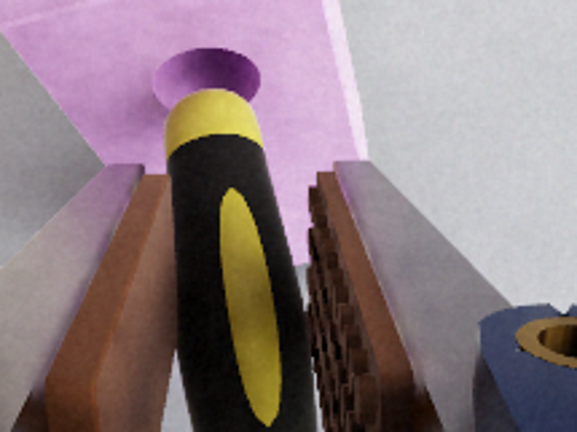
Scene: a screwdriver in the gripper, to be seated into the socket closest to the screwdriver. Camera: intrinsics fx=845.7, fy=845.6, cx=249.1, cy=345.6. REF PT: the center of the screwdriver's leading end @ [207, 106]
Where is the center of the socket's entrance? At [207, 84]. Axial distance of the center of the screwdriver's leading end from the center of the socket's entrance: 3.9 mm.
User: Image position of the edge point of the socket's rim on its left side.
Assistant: [152, 87]

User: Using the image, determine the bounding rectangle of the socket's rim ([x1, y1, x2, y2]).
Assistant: [152, 47, 260, 116]

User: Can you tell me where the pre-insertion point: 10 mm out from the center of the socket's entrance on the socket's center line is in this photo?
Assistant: [211, 144]

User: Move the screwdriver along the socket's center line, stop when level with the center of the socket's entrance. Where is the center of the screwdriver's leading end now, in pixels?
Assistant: [205, 83]

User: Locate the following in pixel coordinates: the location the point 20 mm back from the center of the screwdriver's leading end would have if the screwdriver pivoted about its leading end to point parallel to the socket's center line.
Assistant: [217, 234]

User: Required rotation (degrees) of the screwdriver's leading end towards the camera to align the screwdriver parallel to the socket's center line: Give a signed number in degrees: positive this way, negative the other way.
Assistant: +1

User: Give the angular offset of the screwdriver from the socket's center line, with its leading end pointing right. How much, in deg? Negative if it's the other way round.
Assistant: -3

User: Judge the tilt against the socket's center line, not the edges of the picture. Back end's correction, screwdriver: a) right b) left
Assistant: b

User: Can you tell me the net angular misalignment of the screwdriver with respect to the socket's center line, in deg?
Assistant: 4
